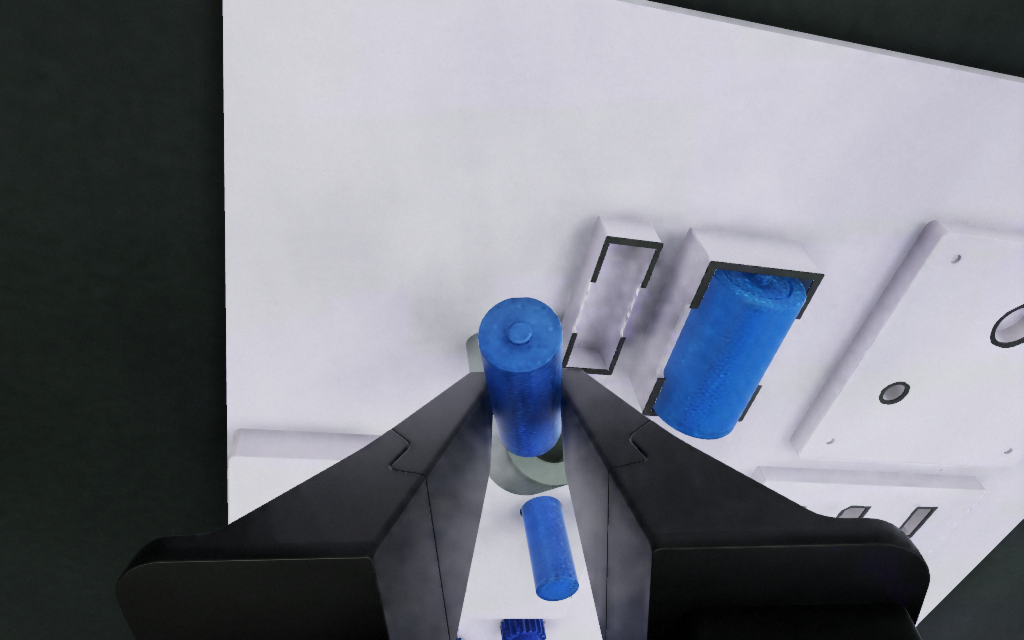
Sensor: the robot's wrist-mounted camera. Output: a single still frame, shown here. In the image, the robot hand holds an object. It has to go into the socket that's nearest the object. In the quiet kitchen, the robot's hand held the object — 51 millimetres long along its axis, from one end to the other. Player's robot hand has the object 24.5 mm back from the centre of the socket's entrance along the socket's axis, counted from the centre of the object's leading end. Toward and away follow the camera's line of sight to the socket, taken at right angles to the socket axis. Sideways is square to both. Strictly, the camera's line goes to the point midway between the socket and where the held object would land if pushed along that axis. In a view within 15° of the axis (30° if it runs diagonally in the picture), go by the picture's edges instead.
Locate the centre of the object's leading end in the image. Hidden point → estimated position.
(529, 427)
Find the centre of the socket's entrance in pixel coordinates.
(553, 433)
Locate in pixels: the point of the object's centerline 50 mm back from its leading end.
(517, 332)
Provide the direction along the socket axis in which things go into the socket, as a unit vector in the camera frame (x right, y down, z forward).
[-0.25, 0.30, 0.92]
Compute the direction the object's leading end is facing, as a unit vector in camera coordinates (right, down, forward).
[0.06, 0.45, 0.89]
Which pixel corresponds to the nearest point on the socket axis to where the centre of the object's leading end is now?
(584, 416)
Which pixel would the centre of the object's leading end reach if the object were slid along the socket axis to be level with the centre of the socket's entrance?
(503, 443)
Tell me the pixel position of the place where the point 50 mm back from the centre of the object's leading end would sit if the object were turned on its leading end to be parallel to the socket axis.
(610, 378)
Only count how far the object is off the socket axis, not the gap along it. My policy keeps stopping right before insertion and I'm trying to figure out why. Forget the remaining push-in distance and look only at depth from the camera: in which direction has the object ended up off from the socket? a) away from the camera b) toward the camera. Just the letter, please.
b
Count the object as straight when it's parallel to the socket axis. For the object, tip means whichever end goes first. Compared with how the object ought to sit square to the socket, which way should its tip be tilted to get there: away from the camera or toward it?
Toward it
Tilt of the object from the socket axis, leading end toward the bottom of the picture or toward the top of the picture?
down
